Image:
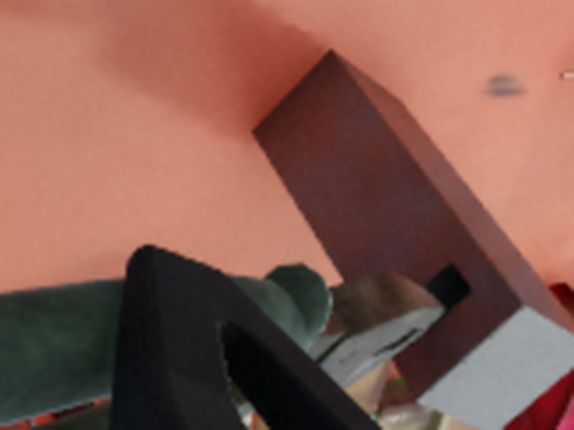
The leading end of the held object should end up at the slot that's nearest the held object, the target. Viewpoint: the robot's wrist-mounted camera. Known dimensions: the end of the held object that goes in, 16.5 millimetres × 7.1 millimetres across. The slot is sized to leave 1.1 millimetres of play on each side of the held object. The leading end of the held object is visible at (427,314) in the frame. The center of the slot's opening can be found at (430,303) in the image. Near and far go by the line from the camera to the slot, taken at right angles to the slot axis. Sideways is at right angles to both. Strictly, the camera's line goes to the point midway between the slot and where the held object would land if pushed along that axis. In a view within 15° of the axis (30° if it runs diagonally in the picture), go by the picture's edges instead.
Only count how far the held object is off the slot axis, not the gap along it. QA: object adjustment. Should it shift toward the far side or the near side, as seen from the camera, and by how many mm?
Far side, 3.5 mm
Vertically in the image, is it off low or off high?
Low
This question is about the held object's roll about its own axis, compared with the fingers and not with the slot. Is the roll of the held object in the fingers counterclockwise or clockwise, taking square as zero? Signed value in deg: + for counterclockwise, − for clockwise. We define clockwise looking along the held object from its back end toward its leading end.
0.6
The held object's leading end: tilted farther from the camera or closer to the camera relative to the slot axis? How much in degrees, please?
17.3° farther
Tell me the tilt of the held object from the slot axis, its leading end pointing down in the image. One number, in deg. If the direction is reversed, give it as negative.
-17.3
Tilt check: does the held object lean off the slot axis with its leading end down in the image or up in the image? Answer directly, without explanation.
up
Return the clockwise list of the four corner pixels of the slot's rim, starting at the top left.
(390,316), (451,260), (472,290), (410,347)
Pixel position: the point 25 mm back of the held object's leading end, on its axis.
(373,329)
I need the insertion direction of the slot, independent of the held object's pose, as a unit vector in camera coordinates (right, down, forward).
[0.64, 0.34, 0.69]
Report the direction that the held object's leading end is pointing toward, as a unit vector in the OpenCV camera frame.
[0.55, -0.05, 0.83]
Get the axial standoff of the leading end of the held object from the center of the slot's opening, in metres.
0.0039
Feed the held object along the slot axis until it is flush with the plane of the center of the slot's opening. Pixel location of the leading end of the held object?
(437,319)
